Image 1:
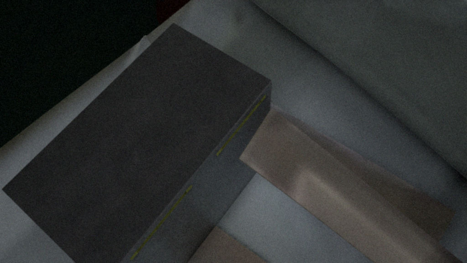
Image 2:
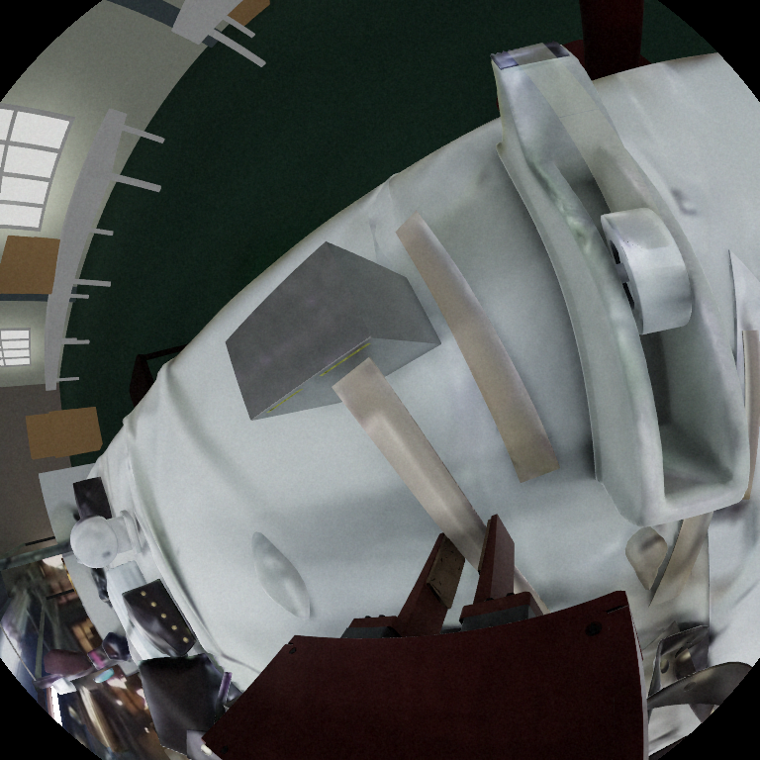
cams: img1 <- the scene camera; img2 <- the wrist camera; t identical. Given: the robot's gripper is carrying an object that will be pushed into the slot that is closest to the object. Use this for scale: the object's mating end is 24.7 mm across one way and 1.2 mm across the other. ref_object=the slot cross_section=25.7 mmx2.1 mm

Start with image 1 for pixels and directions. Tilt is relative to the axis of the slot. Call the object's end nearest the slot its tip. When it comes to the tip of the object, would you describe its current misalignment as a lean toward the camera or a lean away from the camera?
Toward
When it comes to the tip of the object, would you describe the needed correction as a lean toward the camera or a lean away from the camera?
Away
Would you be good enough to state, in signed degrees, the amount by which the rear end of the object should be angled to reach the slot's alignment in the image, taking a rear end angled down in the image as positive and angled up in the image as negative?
-4.1°
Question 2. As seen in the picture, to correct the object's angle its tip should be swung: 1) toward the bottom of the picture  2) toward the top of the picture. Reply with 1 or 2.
1
